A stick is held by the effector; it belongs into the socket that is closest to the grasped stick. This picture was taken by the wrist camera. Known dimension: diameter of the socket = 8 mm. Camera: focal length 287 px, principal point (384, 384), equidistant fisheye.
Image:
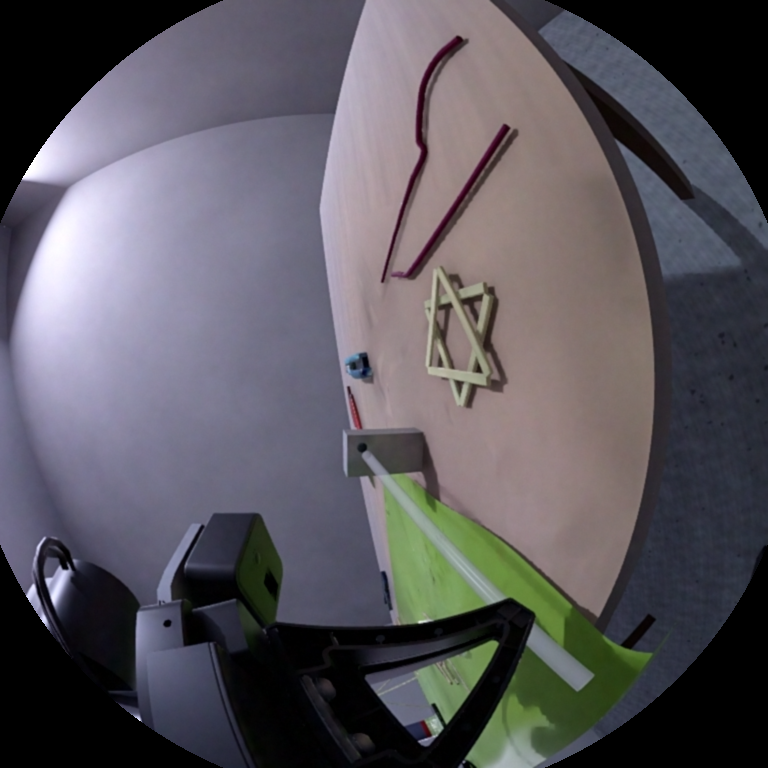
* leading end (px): (366, 455)
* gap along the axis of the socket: 3.4 mm
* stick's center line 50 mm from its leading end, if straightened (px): (383, 477)
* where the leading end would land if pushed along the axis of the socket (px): (365, 454)
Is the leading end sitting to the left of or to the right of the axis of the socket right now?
right
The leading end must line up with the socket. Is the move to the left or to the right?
left
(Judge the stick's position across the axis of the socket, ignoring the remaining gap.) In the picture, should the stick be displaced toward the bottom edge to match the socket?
No
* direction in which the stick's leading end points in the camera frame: [-0.38, -0.19, 0.90]
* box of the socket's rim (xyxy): [357, 442, 367, 452]
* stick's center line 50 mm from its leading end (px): (393, 487)
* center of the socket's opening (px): (362, 447)
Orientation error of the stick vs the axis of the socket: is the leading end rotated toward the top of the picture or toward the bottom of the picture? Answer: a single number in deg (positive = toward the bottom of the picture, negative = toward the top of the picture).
-8.8
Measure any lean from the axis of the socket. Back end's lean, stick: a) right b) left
a
